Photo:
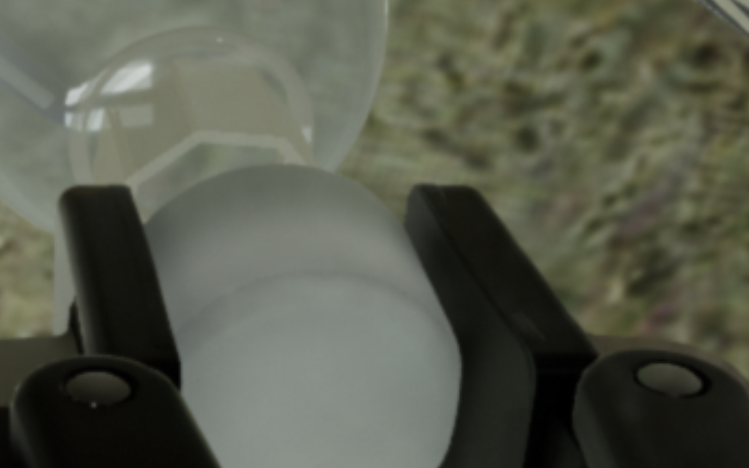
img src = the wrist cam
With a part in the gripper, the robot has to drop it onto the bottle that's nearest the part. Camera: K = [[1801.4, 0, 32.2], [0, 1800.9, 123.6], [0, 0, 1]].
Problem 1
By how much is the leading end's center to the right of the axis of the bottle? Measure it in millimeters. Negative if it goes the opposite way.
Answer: 1.7
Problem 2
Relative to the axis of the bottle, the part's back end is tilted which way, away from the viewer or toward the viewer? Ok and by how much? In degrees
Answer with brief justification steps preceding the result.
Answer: Leading end at (264, 300)
10 mm back along its center line: (284, 359)
If it were straight, that would be at (286, 365)
The difference has a component of 6.1 px toward the viewer
At about 8.92 px/mm, that's 6.1 / 8.92 = 0.7 mm
Its back end leans asin(0.7 / 10) = 4° that way, so its leading end points away from the viewer
Final answer: Toward, 4°
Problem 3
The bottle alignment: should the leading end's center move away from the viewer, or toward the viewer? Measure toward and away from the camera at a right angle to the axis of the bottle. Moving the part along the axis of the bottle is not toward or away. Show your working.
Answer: Leading end at (264, 300), bottle at (220, 225)
Gap along the axis ≈ 20.6 mm
Pushed straight on, it lands at (225, 186)
Its miss has a component of 35.7 px toward the viewer
Scale that way ≈ 8.03 px/mm
Offset = 35.7 / 8.03 = 4.4 mm
Final answer: Away
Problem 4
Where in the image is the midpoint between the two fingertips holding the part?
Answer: (258, 279)
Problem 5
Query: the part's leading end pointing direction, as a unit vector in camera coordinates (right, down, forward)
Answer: [-0.06, -0.43, 0.90]
